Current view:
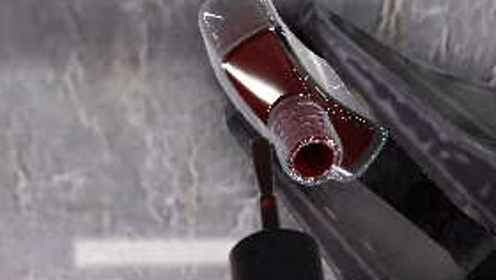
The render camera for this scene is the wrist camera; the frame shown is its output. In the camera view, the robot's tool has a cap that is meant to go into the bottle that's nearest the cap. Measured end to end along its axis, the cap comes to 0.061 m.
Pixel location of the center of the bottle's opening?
(313, 160)
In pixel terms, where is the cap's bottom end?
(259, 141)
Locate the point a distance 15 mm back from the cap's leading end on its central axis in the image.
(267, 207)
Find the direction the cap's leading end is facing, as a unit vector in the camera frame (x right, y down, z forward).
[-0.12, -0.85, 0.52]
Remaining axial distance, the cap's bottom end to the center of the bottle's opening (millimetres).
1.3 mm
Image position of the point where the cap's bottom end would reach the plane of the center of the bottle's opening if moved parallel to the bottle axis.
(258, 137)
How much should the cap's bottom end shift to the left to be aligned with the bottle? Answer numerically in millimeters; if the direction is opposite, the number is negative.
-8.2
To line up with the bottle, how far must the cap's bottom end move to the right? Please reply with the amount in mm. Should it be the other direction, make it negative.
+8.2
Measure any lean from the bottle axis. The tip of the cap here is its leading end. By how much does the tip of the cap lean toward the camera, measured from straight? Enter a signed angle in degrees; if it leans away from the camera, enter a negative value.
14°
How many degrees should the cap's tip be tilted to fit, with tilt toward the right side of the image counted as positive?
-8°
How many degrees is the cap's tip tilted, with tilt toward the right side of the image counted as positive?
8°
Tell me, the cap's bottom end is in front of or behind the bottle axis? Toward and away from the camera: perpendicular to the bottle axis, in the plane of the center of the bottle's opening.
in front
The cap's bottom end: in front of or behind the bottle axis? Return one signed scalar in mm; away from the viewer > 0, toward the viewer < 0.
-8.5
